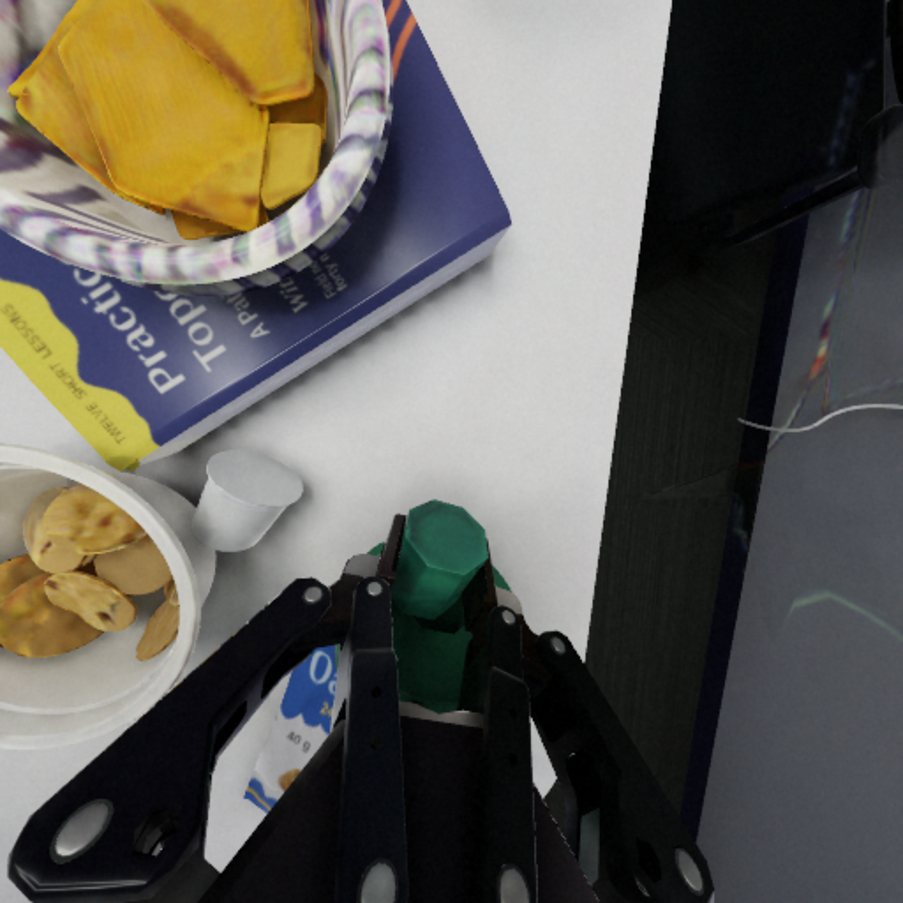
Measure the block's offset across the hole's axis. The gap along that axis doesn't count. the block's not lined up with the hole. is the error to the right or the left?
to the left
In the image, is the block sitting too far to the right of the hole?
No
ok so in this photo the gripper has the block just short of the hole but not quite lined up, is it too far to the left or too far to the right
too far to the left
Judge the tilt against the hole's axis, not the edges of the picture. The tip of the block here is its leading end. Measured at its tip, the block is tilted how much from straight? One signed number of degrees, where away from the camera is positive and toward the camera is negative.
+8°
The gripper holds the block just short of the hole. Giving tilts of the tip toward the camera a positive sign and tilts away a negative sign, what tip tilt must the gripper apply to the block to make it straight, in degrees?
+8°
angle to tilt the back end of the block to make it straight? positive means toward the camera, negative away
-8°
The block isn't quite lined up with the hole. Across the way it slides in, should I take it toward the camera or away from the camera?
away
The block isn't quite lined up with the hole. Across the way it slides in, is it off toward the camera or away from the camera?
toward
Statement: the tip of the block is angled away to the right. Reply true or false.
false
